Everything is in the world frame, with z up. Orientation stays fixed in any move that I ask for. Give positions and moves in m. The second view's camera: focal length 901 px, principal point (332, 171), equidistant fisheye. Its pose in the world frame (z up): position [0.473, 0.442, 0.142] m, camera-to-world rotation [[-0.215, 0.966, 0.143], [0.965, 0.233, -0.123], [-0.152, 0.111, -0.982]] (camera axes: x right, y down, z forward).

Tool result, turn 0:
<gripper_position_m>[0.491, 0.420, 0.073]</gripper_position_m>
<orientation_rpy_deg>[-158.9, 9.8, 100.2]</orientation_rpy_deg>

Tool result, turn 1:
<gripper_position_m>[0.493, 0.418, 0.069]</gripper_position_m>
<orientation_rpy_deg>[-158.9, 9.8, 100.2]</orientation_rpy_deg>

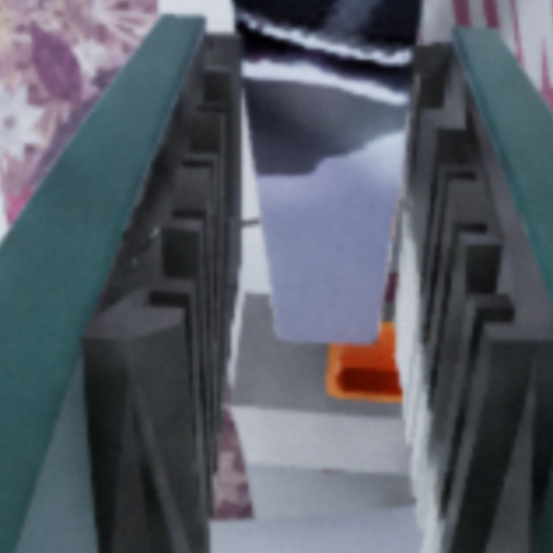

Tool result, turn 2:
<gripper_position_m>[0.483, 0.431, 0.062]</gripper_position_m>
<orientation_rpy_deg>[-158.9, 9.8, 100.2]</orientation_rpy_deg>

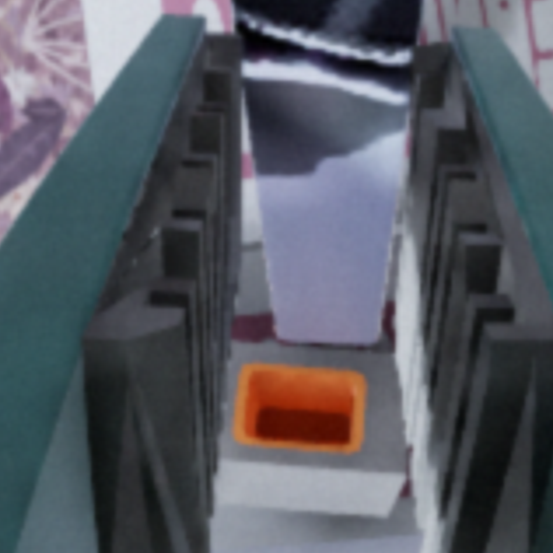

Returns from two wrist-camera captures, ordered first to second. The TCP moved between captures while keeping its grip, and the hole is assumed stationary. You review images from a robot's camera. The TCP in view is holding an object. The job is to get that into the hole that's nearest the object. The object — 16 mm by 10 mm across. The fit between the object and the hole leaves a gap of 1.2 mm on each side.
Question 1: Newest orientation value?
[-158.9, 9.8, 100.2]
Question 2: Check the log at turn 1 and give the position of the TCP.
[0.493, 0.418, 0.069]
